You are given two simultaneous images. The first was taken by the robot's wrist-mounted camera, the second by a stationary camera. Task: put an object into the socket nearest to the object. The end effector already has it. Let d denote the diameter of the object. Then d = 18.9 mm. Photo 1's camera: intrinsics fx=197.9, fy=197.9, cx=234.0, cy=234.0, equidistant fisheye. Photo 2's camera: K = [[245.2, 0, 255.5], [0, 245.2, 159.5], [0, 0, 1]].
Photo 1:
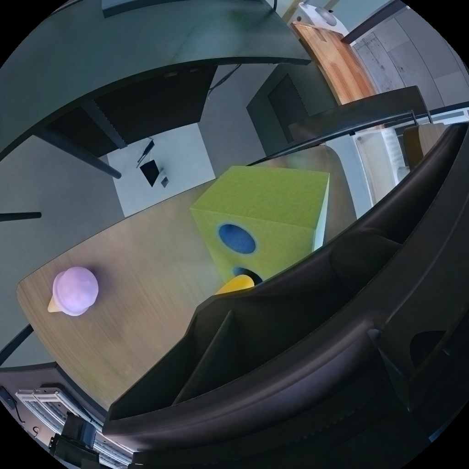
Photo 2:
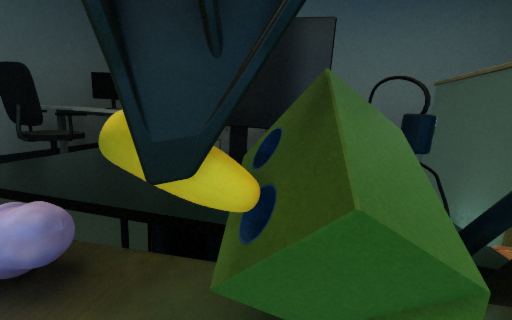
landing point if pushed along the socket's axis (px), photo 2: (260, 202)
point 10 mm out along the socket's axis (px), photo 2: (230, 198)
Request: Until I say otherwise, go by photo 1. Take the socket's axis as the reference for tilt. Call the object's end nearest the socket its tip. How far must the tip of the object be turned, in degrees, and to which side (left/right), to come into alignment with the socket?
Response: 7.0 degrees, left
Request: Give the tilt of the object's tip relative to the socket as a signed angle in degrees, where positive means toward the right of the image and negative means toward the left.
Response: +7.0°
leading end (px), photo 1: (248, 277)
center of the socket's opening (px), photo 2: (256, 212)
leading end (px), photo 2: (257, 200)
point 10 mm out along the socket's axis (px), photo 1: (240, 291)
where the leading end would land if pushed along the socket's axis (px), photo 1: (249, 275)
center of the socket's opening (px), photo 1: (248, 278)
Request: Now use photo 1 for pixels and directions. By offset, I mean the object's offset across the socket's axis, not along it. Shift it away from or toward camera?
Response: Away
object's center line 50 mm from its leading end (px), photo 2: (107, 127)
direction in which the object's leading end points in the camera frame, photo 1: [0.56, -0.63, 0.54]
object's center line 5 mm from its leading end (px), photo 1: (244, 284)
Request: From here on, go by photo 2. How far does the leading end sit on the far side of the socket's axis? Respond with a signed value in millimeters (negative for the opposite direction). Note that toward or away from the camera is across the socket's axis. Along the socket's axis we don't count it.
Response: 0.8
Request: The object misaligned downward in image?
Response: No
